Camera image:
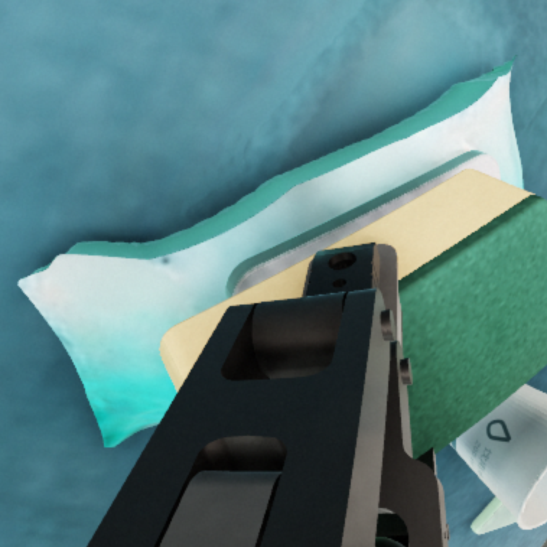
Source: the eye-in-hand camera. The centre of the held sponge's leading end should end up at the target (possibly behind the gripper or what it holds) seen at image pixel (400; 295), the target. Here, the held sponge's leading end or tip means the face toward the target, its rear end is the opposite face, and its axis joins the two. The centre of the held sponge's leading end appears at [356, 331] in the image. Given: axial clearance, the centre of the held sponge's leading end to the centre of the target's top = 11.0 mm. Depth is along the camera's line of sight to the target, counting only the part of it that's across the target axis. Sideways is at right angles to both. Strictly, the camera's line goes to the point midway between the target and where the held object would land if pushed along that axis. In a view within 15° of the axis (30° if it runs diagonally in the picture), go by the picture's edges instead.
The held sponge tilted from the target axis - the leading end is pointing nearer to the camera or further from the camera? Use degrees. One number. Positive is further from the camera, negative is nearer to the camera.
0
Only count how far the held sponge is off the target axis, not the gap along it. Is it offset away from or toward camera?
Toward
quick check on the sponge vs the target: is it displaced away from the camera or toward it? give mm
toward the camera, 16.5 mm
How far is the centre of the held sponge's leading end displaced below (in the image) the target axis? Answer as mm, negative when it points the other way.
+17.4
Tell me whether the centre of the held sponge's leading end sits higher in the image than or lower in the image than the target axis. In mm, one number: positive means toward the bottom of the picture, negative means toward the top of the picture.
+17.4
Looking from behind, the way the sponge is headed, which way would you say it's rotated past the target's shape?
Counterclockwise.
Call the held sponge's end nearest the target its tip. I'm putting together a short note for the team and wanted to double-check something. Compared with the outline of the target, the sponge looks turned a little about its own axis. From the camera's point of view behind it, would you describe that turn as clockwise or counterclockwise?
Counterclockwise
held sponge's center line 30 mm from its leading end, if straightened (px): [418, 384]
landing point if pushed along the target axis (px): [337, 314]
